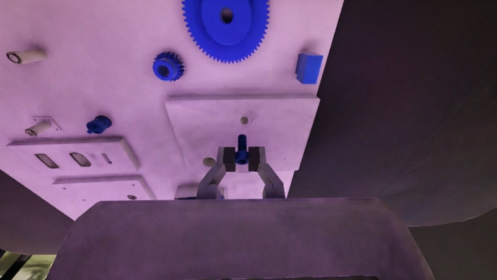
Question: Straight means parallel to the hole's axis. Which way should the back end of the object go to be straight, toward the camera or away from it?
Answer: Toward the camera, by 15.1°.
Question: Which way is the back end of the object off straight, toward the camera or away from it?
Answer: Away from the camera, by 15.1°.
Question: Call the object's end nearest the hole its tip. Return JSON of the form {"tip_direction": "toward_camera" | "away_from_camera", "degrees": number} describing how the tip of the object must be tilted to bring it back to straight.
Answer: {"tip_direction": "away_from_camera", "degrees": 15.1}
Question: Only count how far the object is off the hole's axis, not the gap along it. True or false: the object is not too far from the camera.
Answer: False
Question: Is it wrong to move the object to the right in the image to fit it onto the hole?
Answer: No
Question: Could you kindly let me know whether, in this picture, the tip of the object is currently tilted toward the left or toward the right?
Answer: The tip is tilted toward the right.
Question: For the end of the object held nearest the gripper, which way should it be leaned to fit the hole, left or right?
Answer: right
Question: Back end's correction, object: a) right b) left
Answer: a
